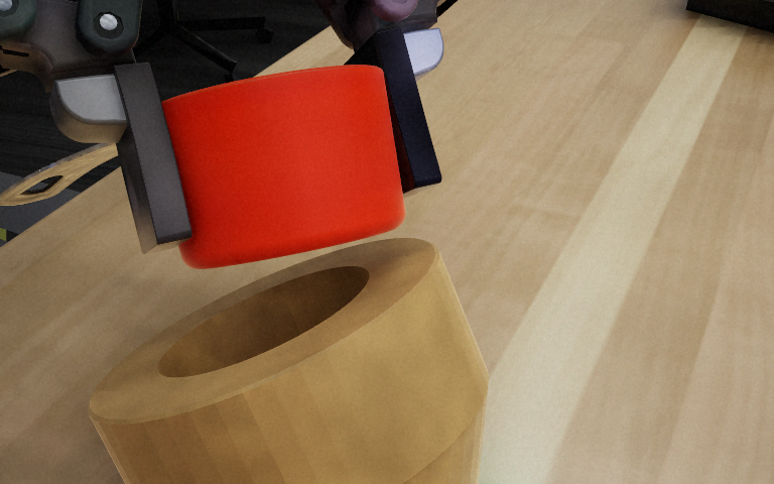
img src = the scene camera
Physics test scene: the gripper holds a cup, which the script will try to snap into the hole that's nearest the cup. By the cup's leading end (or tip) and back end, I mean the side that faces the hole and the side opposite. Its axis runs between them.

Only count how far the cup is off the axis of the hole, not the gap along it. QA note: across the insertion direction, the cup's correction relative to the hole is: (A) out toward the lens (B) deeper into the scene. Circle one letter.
B
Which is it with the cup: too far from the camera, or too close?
Too close to the camera, 4 mm.
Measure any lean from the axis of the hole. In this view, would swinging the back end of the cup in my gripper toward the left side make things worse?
No
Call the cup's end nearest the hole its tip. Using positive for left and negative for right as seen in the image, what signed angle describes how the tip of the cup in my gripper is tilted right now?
13°
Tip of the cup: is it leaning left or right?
Left.
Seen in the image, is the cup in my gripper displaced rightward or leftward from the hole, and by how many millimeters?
Rightward, 13 mm
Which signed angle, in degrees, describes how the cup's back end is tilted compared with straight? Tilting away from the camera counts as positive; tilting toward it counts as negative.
+7°
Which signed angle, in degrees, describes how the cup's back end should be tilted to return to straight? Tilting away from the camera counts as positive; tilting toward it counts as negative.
-7°
